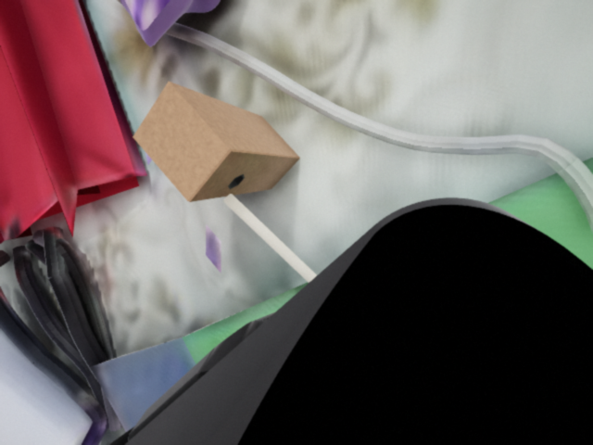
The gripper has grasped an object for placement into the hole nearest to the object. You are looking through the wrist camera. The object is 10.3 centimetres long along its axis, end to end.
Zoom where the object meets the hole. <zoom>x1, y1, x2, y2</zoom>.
<zoom>190, 170, 300, 280</zoom>
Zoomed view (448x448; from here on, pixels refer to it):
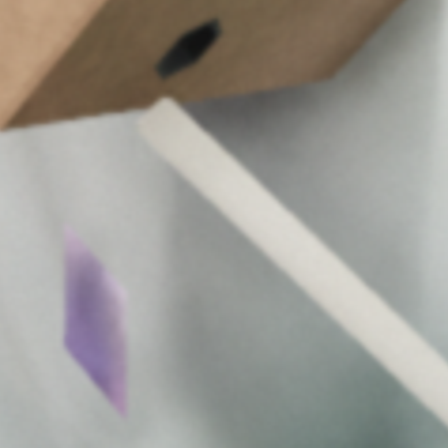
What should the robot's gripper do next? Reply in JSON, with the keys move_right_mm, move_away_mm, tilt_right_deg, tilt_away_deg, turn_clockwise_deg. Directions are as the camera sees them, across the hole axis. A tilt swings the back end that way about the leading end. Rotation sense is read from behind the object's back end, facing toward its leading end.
{"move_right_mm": 5.7, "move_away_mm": -0.6, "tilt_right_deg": -5, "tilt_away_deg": -10, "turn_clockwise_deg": 0}
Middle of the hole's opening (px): (189, 49)
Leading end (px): (150, 112)
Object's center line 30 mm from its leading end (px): (415, 364)
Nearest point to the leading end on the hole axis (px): (202, 64)
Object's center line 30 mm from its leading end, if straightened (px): (394, 390)
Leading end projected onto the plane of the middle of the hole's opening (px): (137, 96)
